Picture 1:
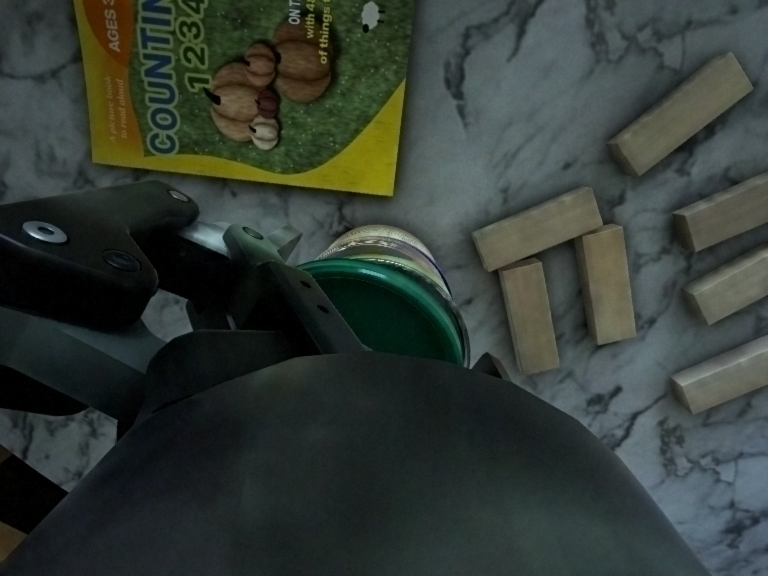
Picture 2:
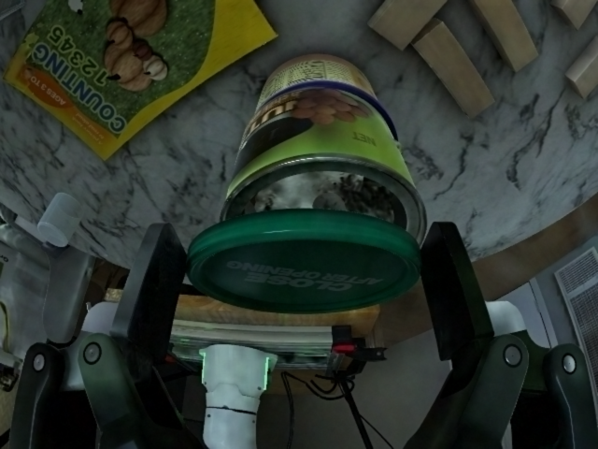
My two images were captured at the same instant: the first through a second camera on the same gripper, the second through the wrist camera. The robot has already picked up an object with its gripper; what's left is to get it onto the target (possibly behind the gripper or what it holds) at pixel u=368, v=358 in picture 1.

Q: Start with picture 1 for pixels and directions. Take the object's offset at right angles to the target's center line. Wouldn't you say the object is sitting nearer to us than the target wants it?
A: Yes

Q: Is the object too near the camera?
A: Yes

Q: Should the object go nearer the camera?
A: No

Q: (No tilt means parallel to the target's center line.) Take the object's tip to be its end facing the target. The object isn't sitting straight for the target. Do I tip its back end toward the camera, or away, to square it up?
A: Toward

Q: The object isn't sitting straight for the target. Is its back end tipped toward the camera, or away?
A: Away

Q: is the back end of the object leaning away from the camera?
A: yes

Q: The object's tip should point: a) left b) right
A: a

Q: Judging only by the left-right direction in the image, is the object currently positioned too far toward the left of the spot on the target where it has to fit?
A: Yes

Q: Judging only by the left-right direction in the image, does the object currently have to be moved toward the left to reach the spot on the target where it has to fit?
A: No
